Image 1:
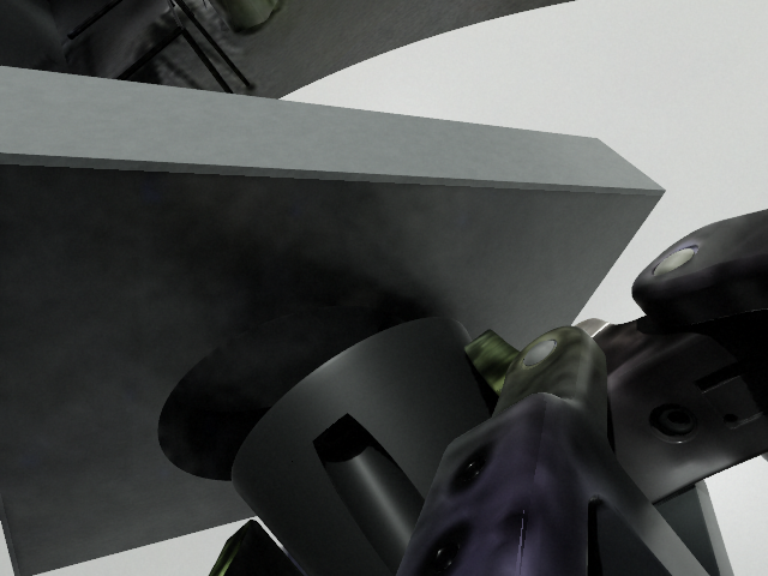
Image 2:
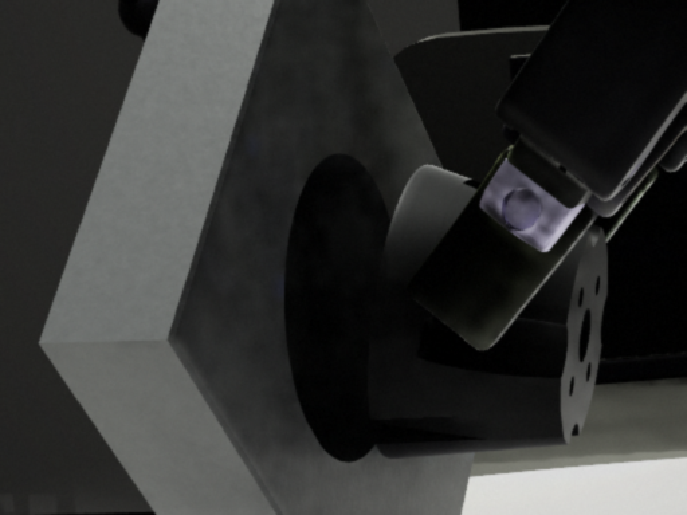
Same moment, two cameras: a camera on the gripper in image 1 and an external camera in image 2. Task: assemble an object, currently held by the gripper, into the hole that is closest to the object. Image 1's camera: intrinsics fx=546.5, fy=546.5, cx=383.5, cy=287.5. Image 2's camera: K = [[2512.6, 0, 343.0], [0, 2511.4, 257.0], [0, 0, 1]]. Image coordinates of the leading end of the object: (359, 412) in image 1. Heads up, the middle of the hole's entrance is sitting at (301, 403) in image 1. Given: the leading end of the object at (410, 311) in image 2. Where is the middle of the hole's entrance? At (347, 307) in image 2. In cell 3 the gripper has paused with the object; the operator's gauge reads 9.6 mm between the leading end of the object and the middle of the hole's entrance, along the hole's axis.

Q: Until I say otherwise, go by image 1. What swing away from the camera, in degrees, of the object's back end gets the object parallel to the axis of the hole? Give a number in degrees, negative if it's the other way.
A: -8

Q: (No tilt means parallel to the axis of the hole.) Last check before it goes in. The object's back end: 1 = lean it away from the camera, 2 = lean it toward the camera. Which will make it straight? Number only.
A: 2

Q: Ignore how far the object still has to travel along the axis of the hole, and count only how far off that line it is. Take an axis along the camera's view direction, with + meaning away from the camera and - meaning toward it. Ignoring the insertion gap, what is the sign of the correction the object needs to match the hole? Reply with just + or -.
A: +
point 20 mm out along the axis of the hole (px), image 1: (329, 476)
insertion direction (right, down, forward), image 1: [-0.40, -0.66, 0.63]
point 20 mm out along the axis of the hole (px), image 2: (436, 304)
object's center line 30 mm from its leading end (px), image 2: (548, 330)
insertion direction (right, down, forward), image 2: [-0.92, 0.04, 0.38]
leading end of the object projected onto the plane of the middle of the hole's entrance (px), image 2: (368, 312)
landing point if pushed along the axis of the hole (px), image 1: (345, 381)
